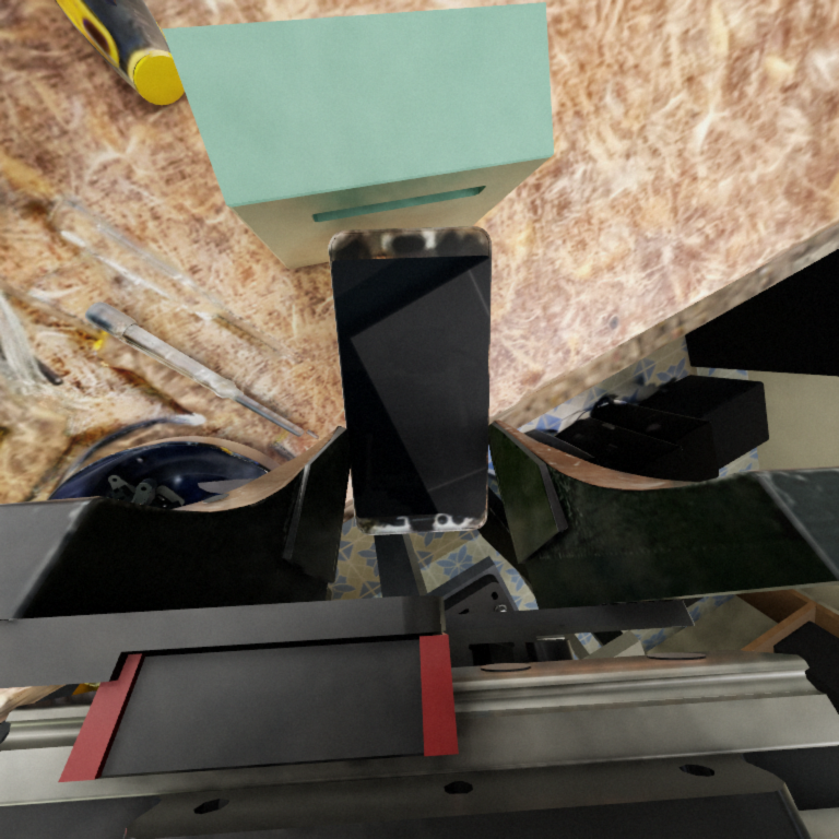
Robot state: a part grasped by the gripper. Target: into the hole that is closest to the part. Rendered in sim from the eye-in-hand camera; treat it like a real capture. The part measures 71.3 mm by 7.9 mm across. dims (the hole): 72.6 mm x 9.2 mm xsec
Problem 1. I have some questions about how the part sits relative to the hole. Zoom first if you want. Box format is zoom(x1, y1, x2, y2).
zoom(140, 60, 660, 580)
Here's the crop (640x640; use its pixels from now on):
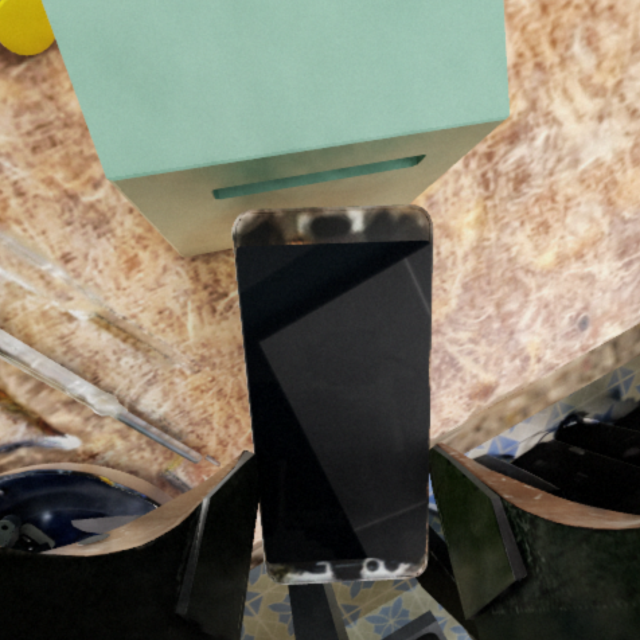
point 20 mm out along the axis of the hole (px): [335, 242]
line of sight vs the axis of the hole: 73°
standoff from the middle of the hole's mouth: 8.6 mm
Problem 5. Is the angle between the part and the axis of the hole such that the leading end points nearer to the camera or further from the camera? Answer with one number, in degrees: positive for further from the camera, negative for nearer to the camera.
6
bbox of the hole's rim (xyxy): [212, 156, 425, 198]
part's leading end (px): [332, 209]
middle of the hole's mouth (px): [321, 177]
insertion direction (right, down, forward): [-0.21, -0.92, -0.32]
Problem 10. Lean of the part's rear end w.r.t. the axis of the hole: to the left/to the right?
left
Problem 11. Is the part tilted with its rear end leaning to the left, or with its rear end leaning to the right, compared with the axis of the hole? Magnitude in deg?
left, 10°
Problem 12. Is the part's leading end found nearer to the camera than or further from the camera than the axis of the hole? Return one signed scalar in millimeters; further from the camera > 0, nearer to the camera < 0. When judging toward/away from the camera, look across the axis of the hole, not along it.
5.5
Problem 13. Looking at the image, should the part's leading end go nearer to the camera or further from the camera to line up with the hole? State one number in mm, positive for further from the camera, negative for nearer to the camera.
-5.5
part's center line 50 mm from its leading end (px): [338, 354]
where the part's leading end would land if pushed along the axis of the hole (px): [326, 181]
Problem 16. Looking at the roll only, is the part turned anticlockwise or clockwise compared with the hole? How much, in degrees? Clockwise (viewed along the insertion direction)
anticlockwise, 11°
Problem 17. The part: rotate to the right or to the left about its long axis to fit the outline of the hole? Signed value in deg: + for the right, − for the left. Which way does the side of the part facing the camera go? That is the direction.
11
